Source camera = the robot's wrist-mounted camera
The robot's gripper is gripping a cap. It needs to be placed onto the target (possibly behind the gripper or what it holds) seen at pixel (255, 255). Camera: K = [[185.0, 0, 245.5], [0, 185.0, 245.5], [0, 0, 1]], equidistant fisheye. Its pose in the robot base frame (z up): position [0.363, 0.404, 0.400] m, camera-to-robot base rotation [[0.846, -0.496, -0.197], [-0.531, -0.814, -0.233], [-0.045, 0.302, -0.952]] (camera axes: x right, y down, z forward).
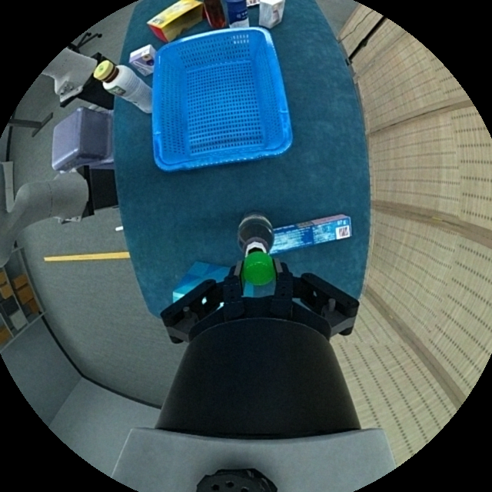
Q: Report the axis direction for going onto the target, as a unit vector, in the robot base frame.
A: [0.00, 0.00, -1.00]
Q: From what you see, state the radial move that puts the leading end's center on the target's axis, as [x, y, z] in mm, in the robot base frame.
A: [-2.1, 1.3, 0.0]
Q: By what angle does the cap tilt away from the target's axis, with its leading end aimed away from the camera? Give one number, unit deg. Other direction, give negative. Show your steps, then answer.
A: If it were straight, the cap would be seen about 23° from end-on
It's seen about 38° from end-on
Its tail end leans 38 - 23 = 15° farther from the camera, so its leading end points closer to the camera
=> -15
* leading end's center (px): (258, 263)
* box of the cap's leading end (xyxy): [244, 251, 272, 274]
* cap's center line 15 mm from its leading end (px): (258, 272)
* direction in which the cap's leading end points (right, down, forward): [0.02, -0.53, 0.84]
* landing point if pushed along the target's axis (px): (258, 255)
